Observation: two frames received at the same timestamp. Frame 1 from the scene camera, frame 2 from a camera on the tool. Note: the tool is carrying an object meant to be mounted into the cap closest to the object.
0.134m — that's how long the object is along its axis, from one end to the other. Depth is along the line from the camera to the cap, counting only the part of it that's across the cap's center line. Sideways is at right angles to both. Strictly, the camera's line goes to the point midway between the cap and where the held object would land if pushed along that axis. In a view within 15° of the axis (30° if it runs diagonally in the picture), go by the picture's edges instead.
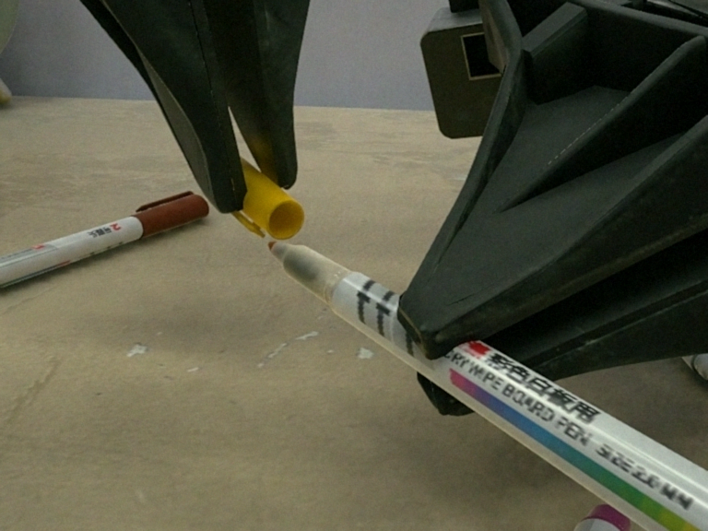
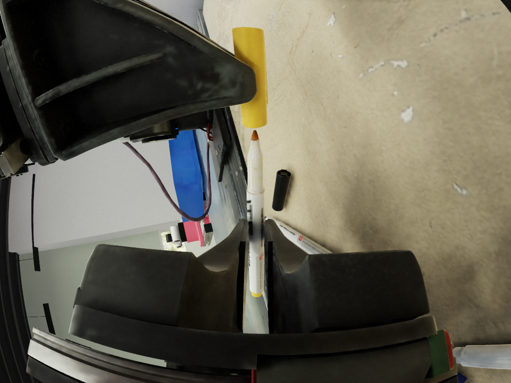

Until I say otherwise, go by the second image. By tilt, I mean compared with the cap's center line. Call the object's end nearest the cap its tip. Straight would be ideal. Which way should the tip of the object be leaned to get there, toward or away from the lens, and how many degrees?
Toward the lens, 5°
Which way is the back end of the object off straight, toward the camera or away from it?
Toward the camera, by 5°.
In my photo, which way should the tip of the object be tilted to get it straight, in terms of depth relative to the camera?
Toward the camera
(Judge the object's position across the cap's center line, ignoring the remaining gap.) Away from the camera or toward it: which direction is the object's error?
Away from the camera.
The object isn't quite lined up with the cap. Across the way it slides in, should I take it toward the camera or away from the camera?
toward
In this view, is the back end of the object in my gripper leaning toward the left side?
Yes
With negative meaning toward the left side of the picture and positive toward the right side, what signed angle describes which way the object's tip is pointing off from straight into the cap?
+4°
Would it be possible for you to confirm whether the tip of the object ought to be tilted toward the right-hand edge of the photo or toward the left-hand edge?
It ought to be tilted toward the left-hand edge.
